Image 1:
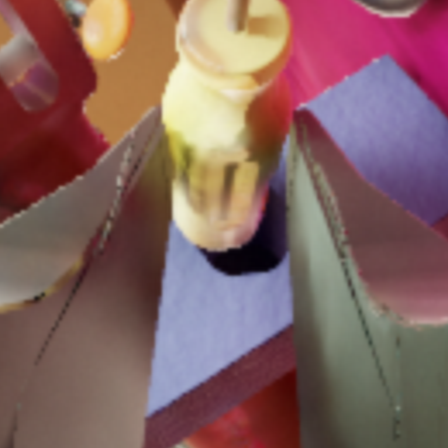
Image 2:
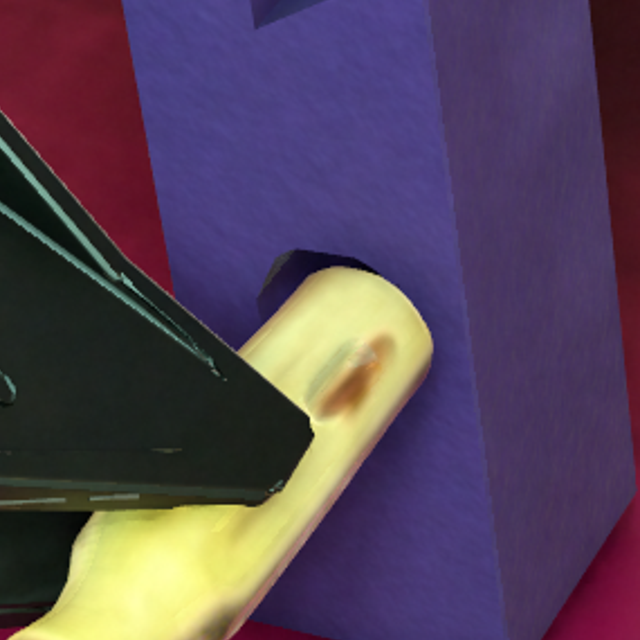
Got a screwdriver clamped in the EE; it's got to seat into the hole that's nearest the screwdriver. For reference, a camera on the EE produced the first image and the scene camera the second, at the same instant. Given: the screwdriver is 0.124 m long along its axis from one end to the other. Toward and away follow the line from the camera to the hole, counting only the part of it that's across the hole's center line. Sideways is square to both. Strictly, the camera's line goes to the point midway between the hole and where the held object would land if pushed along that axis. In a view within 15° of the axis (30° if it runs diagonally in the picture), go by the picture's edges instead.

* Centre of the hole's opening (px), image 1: (243, 228)
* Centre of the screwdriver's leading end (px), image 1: (217, 211)
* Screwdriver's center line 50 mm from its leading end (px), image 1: (229, 86)
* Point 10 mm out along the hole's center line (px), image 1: (242, 207)
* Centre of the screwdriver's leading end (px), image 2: (371, 322)
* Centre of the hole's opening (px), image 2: (338, 324)
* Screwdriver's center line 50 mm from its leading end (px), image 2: (133, 608)
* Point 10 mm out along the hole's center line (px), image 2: (299, 375)
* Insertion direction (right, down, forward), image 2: [0.41, -0.60, 0.69]
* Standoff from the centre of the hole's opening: 1.7 mm
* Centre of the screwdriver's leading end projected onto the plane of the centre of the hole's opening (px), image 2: (377, 313)
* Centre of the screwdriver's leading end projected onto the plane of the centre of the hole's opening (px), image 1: (218, 214)

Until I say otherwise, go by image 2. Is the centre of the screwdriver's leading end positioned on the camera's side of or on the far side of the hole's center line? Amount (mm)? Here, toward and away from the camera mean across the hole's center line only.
Camera's side, 5.2 mm

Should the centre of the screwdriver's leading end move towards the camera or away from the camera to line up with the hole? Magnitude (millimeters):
Away, 5.2 mm

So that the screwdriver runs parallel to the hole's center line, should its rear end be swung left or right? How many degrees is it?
Right, 2°

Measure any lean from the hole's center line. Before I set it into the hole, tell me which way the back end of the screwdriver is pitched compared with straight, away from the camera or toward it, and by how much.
Away from the camera by 5°

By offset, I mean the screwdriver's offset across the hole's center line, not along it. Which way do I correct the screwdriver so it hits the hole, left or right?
left

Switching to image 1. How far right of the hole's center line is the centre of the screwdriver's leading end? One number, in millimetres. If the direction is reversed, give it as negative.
-4.8
